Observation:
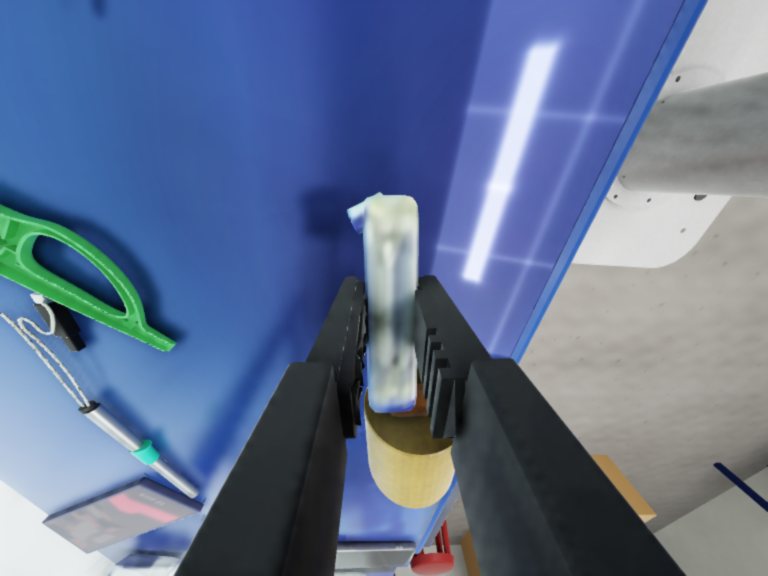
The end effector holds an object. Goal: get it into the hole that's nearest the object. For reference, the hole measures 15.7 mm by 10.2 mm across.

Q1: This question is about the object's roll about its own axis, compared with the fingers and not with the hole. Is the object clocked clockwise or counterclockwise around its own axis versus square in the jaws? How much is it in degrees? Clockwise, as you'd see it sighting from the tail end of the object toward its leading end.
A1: counterclockwise, 2°
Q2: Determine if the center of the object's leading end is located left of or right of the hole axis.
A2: left
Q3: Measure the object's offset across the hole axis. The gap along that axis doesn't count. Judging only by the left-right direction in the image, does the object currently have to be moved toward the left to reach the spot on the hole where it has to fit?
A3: No
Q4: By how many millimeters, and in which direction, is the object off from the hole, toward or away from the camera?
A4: 4 mm toward the camera
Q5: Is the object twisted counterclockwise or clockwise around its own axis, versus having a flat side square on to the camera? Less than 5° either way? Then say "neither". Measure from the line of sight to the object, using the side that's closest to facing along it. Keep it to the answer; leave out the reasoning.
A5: neither
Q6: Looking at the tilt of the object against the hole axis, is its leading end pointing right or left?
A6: right
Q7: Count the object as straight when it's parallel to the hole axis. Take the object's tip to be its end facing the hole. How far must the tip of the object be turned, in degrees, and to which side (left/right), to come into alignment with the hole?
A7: 3 degrees, left
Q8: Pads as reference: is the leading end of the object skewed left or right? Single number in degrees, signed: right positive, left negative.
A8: 0
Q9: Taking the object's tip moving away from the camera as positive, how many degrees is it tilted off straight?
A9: -18°
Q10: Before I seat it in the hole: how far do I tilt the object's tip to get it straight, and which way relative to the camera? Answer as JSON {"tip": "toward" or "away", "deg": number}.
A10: {"tip": "away", "deg": 18}
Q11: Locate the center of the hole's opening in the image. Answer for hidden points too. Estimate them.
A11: (414, 398)
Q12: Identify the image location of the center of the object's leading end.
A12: (392, 405)
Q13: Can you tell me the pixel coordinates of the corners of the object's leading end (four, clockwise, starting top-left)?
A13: (371, 397), (410, 396), (415, 413), (371, 416)
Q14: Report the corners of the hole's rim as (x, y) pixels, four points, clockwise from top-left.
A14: (389, 386), (434, 384), (442, 412), (392, 415)
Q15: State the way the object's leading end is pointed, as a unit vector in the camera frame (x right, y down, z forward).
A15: [0.02, 0.99, 0.16]
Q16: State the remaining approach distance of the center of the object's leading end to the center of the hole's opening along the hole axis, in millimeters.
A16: 1 mm
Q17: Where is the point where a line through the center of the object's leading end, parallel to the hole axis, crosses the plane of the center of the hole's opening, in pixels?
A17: (392, 407)
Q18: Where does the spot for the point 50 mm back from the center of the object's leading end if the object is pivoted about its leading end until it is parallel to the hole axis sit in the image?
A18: (393, 250)
